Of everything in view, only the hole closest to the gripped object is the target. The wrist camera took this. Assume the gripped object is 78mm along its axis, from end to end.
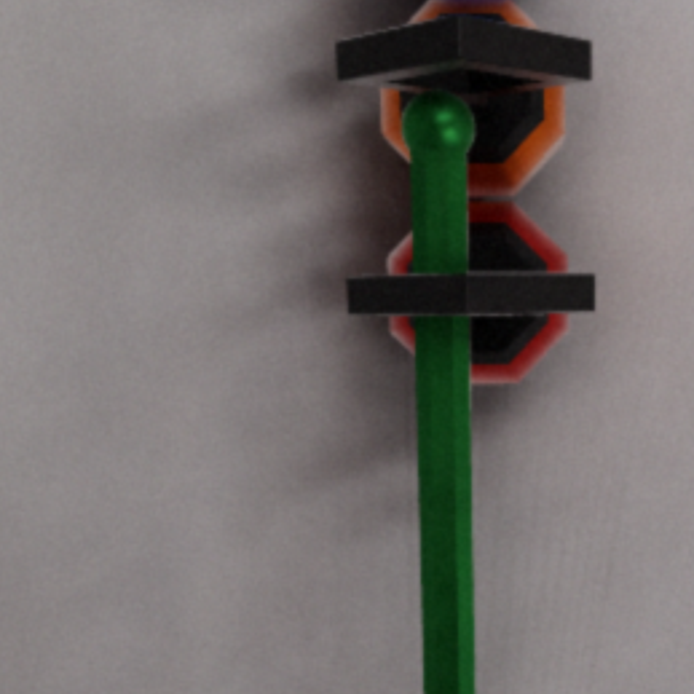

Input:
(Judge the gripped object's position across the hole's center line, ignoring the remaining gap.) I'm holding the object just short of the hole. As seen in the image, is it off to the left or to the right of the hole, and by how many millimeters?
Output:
To the left, 2 mm

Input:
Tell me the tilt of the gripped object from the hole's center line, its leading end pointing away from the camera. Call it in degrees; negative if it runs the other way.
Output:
0

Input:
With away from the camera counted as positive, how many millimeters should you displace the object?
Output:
3 mm

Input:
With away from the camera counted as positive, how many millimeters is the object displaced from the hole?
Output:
-3 mm

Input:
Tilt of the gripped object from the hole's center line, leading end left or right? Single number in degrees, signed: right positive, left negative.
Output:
1

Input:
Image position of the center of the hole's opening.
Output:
[465, 81]

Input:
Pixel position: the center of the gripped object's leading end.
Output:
[437, 89]

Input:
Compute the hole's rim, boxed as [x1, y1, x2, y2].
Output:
[385, 67, 544, 93]

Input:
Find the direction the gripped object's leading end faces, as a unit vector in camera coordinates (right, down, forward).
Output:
[0.00, -0.99, -0.17]

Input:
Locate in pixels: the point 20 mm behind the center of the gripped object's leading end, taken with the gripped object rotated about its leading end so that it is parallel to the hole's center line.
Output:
[447, 366]

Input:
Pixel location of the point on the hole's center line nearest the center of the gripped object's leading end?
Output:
[465, 95]
